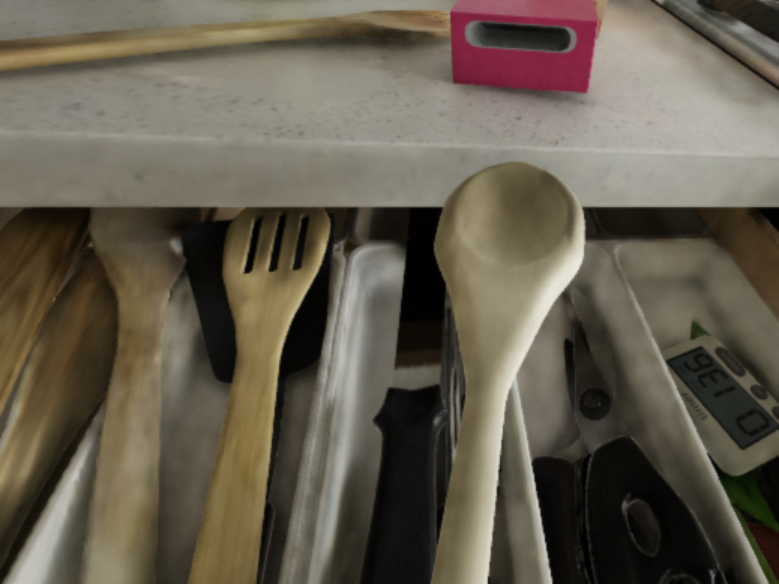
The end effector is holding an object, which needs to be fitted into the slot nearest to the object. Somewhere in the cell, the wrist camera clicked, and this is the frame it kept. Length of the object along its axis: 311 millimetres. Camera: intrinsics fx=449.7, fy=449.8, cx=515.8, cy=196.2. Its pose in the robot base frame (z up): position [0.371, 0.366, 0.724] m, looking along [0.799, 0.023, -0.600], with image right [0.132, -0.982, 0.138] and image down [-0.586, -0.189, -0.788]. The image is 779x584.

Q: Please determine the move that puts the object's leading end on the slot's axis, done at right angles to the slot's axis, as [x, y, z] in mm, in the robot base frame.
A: [-0.6, 9.8, 30.9]

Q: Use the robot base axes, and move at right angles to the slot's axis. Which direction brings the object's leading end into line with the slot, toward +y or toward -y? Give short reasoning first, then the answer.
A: Move to the right ≈ -10.2 mm, along [0.06, -1.00, -0.01]
Move further from the camera ≈ -30.7 mm, along [0.00, 0.01, -1.00]
y: -10.2 × -1.0 + -30.7 × 0.01 = 9.9 mm
Final answer: +y

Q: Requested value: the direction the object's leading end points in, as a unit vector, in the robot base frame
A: [1.00, 0.06, 0.02]

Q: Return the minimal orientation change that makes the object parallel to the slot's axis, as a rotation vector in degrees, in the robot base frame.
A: [0, 1, 0]

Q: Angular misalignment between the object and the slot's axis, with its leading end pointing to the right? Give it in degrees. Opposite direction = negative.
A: 0

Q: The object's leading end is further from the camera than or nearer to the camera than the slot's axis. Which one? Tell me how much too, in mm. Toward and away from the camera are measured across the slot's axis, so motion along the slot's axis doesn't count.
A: further, 30.7 mm

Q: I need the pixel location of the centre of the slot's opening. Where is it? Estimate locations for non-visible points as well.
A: [520, 37]

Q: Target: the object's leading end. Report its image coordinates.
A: [519, 166]

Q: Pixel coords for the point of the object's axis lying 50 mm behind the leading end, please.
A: [509, 243]

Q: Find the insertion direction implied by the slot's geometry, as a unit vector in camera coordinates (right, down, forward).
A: [0.08, -0.60, 0.80]

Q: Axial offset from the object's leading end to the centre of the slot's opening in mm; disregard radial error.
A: Can't tell exactly from this far: roughly 70 to 97 mm. A closer look would help.

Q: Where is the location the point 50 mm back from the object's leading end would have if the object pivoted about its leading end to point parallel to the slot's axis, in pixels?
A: [509, 241]
